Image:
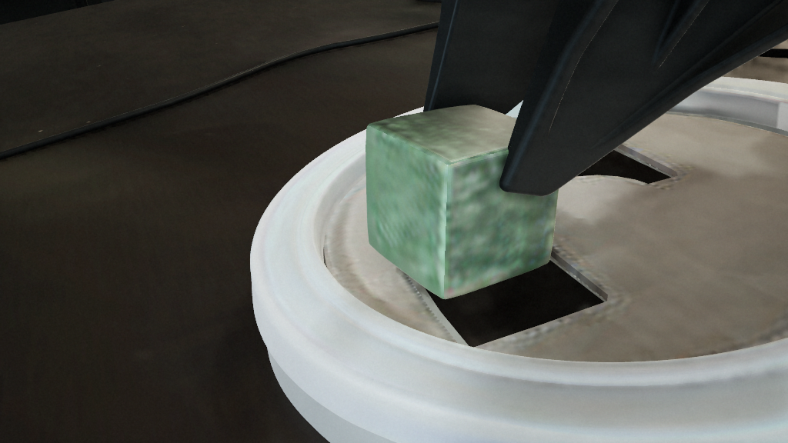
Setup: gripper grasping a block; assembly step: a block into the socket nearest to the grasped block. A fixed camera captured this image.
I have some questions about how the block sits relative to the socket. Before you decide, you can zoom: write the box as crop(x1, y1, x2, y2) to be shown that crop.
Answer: crop(250, 3, 690, 443)
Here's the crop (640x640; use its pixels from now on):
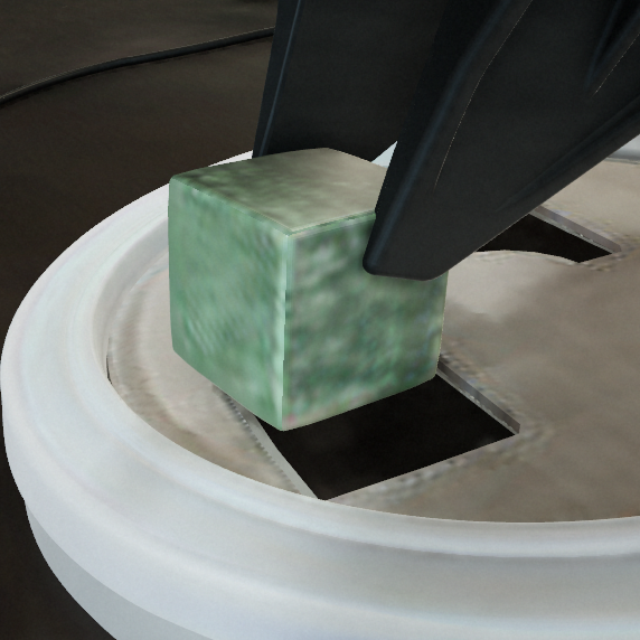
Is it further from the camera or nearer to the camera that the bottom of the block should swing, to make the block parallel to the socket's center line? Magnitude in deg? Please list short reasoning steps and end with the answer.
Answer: If it were straight, the block would be seen about 59° from end-on
It's seen about 62° from end-on
Its upper end leans 62 - 59 = 3° further from the camera, so its bottom points nearer to the camera
So: further, 3°
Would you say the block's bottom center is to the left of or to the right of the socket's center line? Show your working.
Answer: Bottom at (300, 367), socket at (362, 408)
Gap along the axis ≈ 8.5 mm
Pushed straight in, it lands at (306, 413)
Its miss has a component of 55.7 px to the left
Scale that way ≈ 6.47 px/mm
Offset = 55.7 / 6.47 = 8.6 mm
So: left
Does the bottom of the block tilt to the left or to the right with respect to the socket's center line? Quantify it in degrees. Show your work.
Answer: Bottom at (300, 367)
20 mm back along its center line: (305, 244)
If it were straight, that would be at (285, 248)
The difference has a component of 20.6 px to the right
At about 6.99 px/mm, that's 20.6 / 6.99 = 2.9 mm
Its upper end leans asin(2.9 / 20) = 8° that way, so its bottom points to the left
So: left, 8°
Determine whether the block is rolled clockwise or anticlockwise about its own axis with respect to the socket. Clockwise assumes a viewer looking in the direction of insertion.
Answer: anticlockwise
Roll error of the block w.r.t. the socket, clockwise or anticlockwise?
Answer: anticlockwise
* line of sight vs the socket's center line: 57°
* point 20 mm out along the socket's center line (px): (350, 293)
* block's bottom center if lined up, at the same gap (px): (357, 361)
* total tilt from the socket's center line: 9°
